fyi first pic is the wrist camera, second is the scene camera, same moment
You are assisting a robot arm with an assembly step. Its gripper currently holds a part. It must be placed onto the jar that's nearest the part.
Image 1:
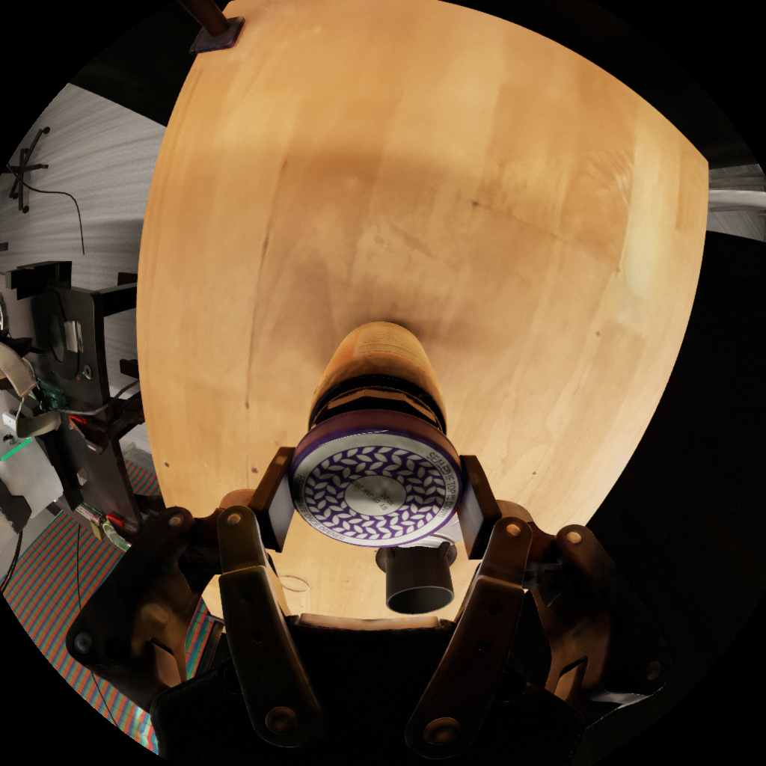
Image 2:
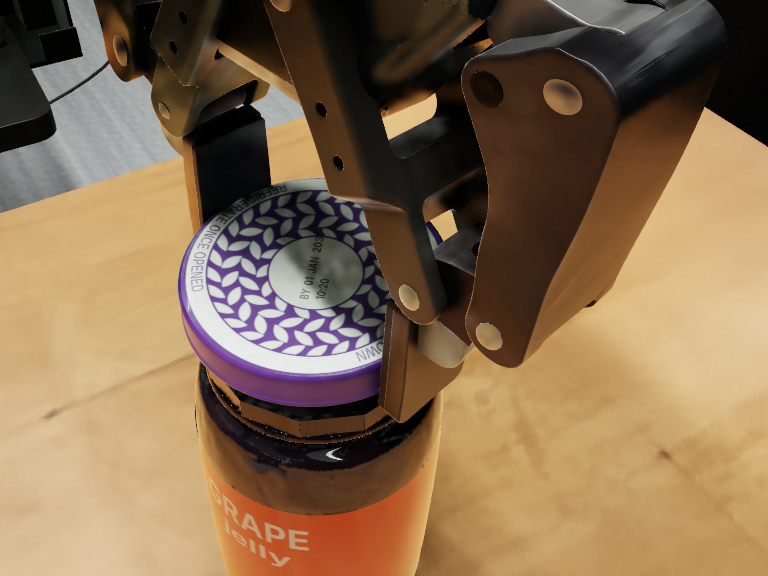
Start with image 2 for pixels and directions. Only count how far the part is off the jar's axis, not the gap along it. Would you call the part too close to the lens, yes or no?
Yes
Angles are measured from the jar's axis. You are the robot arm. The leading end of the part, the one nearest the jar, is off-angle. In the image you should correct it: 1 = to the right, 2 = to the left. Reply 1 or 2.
2
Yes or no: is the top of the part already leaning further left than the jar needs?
yes
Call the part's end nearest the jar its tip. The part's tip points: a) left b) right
b
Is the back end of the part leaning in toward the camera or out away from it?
toward
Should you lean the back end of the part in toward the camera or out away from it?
away
